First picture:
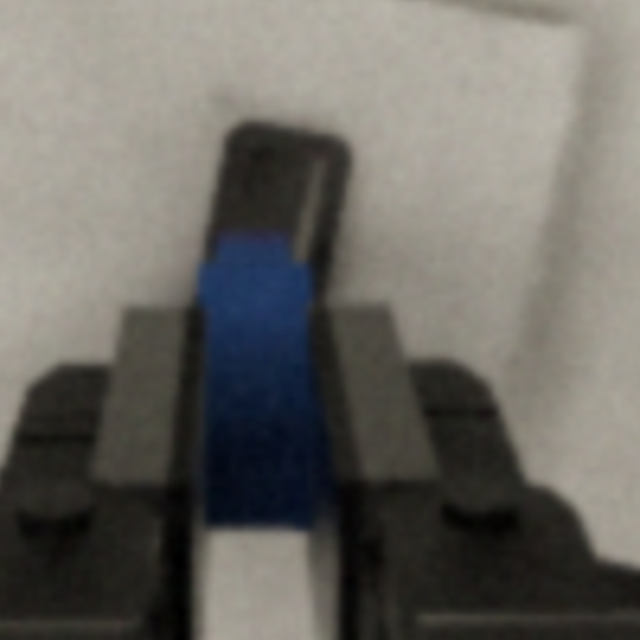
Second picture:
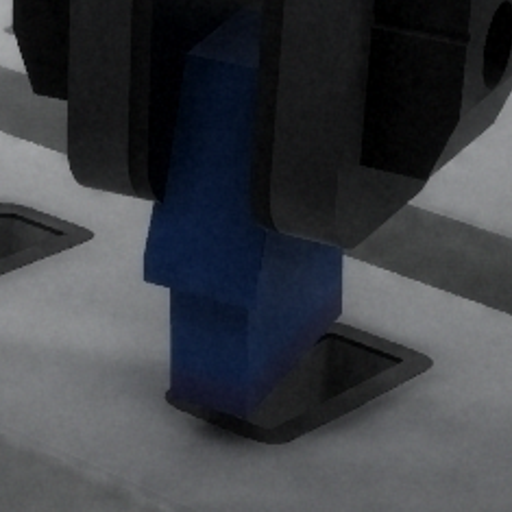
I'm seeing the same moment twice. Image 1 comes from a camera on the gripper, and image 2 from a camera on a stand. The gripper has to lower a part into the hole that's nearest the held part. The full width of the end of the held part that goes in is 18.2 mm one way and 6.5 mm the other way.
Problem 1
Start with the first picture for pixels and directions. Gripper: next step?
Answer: Tilt the part's rear end 3 degrees right and 7 degrees closer to the camera, pivoting on its leading end. Roll it 11 degrees clockwise, as seen from its rear end. Move the part 2.4 mm right and 5.3 mm closer to the camera. Then guide it straight in.
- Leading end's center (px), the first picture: [252, 323]
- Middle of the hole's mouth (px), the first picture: [268, 252]
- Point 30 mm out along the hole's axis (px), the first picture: [287, 364]
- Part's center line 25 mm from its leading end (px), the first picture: [257, 464]
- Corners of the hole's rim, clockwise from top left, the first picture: [248, 144], [329, 159], [287, 358], [208, 344]
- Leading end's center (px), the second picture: [258, 354]
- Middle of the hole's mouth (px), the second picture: [301, 378]
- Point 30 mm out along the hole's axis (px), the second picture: [339, 19]
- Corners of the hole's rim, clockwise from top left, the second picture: [190, 398], [330, 331], [406, 360], [269, 431]
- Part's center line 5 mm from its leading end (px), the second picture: [259, 297]
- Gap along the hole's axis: 3.7 mm
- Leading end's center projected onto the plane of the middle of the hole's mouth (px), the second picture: [254, 397]
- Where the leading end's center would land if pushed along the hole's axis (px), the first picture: [250, 310]
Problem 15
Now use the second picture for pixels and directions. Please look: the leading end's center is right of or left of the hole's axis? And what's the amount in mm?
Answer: Left, 3.5 mm
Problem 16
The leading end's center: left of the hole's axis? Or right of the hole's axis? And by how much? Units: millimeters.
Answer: Left, 3.5 mm
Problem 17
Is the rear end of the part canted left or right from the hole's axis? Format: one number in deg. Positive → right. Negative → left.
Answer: -4
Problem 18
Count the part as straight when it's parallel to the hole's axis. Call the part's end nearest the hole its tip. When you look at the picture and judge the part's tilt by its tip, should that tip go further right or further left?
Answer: The tip should go further left.
